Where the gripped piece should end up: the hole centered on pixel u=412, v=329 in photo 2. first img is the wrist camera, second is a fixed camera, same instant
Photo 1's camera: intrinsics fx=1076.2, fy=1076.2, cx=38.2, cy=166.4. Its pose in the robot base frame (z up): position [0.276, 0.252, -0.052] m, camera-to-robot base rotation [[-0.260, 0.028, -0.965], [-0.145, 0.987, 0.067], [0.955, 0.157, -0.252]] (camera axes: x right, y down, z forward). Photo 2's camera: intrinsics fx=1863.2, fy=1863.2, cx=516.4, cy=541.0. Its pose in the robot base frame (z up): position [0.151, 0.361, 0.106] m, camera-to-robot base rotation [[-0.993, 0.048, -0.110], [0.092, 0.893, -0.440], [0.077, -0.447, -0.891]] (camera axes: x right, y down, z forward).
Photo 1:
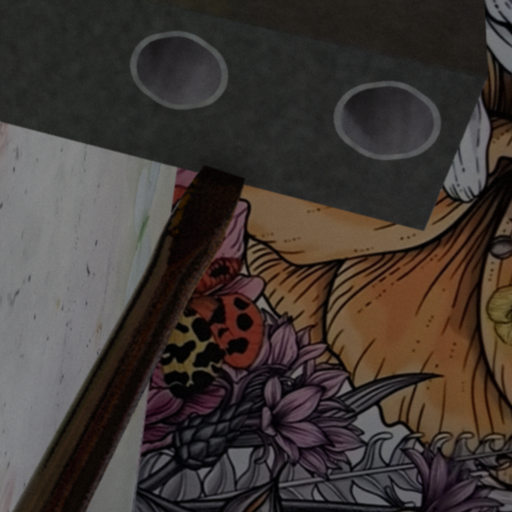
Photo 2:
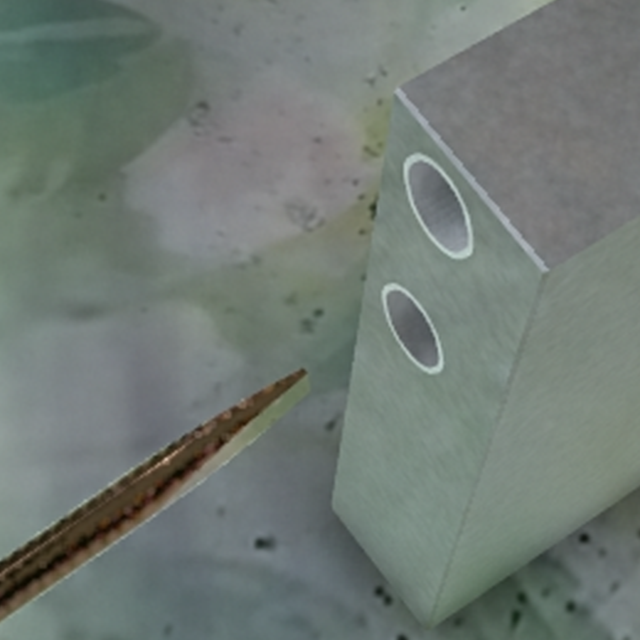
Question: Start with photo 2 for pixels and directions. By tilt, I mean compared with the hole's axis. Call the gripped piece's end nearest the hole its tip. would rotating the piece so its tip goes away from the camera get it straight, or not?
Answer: yes

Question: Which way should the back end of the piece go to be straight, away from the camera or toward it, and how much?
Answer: Toward the camera, 6 degrees.

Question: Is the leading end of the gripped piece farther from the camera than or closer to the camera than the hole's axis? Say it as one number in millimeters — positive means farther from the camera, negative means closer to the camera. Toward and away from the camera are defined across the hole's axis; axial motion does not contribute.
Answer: -9.1

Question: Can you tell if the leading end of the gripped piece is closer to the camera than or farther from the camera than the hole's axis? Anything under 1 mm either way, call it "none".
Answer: Closer

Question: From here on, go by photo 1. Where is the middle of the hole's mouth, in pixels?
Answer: (178, 71)

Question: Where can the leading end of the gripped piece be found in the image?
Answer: (224, 174)

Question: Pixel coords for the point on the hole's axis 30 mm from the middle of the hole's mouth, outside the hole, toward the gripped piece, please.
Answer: (122, 212)

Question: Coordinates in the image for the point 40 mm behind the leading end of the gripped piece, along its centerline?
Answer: (94, 424)

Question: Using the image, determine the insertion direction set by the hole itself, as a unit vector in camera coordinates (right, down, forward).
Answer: [0.30, -0.56, 0.77]

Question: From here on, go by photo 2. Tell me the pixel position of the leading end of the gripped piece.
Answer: (306, 379)

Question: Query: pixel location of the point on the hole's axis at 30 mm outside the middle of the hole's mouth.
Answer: (188, 466)

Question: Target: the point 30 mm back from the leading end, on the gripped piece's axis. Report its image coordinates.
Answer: (67, 545)

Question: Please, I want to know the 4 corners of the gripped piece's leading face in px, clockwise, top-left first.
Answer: (302, 366), (308, 373), (311, 393), (305, 385)

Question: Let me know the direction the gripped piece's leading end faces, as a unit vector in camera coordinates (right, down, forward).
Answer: [0.78, -0.58, 0.22]

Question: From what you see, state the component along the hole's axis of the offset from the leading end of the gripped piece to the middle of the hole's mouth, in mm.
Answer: 16.4 mm

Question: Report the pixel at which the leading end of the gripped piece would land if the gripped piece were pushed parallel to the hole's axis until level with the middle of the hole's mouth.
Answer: (431, 303)

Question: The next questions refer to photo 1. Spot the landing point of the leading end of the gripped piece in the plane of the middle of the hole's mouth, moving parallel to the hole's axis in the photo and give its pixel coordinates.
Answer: (245, 100)

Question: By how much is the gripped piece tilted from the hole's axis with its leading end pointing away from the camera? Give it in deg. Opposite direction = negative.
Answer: -1
